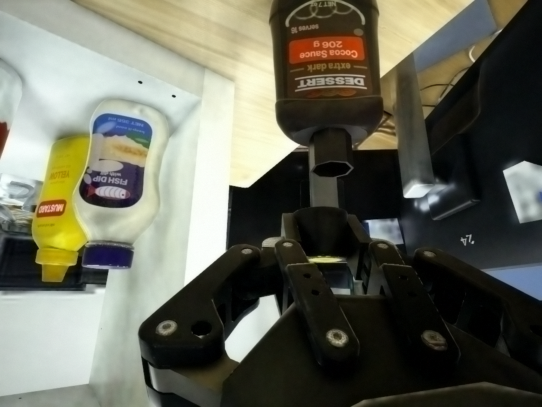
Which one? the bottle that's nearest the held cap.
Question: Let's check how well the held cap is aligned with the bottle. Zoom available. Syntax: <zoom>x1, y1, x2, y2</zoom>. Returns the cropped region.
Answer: <zoom>230, 150, 370, 290</zoom>
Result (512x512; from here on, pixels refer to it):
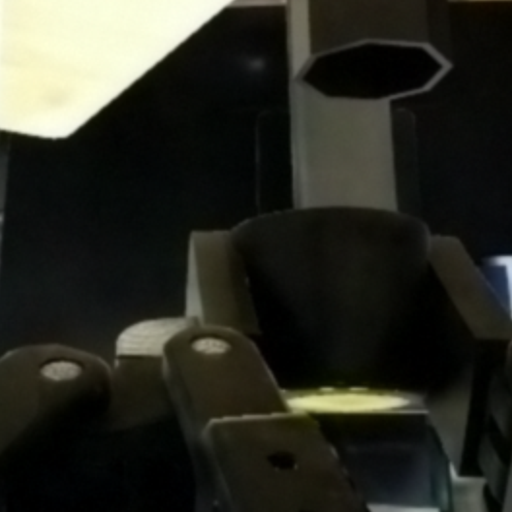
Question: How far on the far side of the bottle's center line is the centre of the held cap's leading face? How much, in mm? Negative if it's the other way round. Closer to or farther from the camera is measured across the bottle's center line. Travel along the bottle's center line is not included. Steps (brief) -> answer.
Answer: Leading end at (326, 235), bottle at (371, 73)
Gap along the axis ≈ 28.7 mm
Pushed straight on, it lands at (319, 72)
Its miss has a component of 4.6 px closer to the camera
Scale that way ≈ 2.44 px/mm
Offset = 4.6 / 2.44 = 1.9 mm
Final answer: -1.9
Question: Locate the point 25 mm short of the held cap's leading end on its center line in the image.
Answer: (333, 392)
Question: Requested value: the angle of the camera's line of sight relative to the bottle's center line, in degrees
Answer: 66°
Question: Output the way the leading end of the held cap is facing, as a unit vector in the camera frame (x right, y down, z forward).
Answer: [0.01, -0.95, 0.31]
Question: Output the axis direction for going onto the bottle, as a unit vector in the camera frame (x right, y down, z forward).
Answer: [0.01, -0.95, 0.31]
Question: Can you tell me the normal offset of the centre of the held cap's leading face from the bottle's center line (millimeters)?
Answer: 8.8 mm
